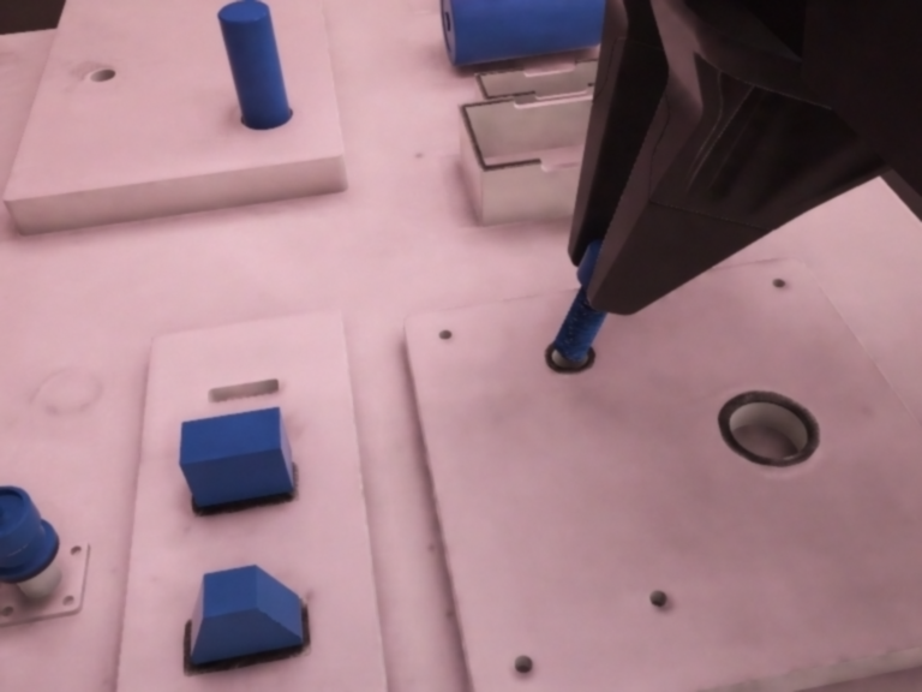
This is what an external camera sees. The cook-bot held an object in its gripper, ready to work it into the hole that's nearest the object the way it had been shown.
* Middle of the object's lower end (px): (568, 350)
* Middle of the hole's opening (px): (569, 355)
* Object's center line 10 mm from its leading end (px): (584, 318)
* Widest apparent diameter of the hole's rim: 36 px
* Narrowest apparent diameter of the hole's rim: 25 px
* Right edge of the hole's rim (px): (588, 356)
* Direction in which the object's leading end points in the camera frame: [-0.30, 0.74, 0.60]
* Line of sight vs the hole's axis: 45°

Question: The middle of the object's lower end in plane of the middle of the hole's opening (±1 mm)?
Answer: No
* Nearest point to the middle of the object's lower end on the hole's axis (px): (571, 330)
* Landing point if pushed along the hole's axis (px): (567, 375)

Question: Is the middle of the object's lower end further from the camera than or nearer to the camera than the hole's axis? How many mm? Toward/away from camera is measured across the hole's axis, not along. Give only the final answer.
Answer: Nearer, 7 mm

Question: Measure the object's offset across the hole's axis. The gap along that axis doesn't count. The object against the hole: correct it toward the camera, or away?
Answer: away

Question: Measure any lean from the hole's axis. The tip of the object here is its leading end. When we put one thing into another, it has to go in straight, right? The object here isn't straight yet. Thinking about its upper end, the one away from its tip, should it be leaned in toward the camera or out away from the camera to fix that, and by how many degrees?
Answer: In toward the camera, 9 degrees.

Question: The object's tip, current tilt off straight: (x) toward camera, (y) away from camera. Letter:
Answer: x

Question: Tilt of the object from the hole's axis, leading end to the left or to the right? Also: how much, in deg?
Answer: Left, 19°

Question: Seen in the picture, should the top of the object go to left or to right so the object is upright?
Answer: left
